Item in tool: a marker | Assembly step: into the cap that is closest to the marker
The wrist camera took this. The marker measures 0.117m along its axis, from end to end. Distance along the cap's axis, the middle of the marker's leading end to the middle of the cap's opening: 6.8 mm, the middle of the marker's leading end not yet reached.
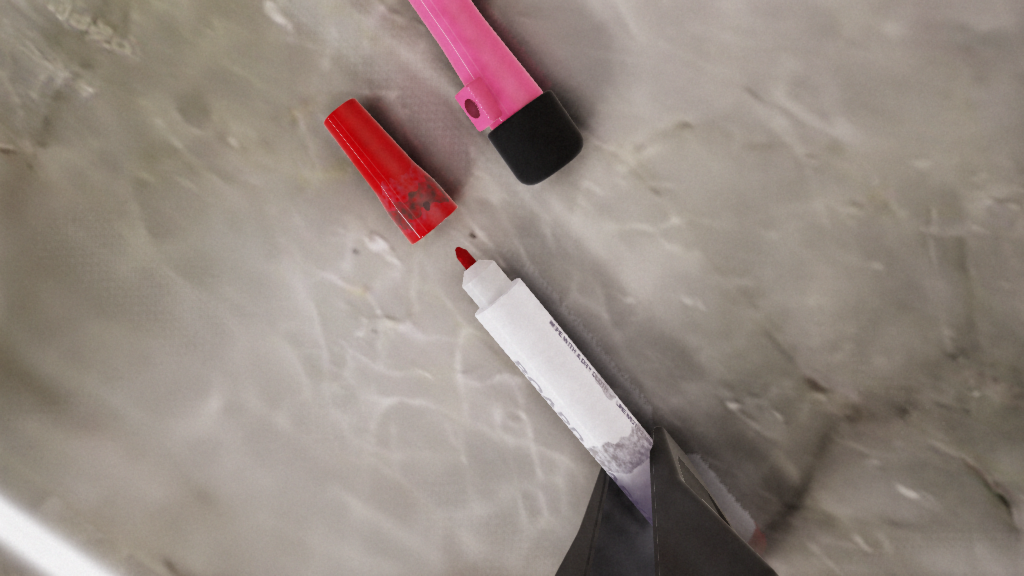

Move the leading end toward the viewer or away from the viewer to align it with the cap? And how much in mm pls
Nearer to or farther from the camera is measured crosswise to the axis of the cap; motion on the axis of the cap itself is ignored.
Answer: Unclear from this view: probably between 8.0 mm toward and 18.0 mm away. I'd look again from closer, or from another side.
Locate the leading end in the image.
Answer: [456, 247]
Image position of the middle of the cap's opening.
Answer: [435, 226]
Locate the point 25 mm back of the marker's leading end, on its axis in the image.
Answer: [523, 328]
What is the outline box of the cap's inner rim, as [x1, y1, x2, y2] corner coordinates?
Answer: [414, 208, 456, 243]
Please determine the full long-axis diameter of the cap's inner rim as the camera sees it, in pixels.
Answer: 54 px
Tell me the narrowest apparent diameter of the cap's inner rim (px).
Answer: 2 px
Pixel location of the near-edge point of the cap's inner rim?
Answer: [435, 226]
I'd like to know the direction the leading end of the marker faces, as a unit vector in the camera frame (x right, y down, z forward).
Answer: [-0.63, -0.76, -0.13]
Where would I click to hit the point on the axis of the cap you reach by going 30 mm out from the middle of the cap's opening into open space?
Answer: [516, 323]
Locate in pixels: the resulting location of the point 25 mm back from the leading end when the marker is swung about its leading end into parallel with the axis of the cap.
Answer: [523, 328]
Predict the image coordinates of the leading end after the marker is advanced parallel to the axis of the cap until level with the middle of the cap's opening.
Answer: [437, 224]
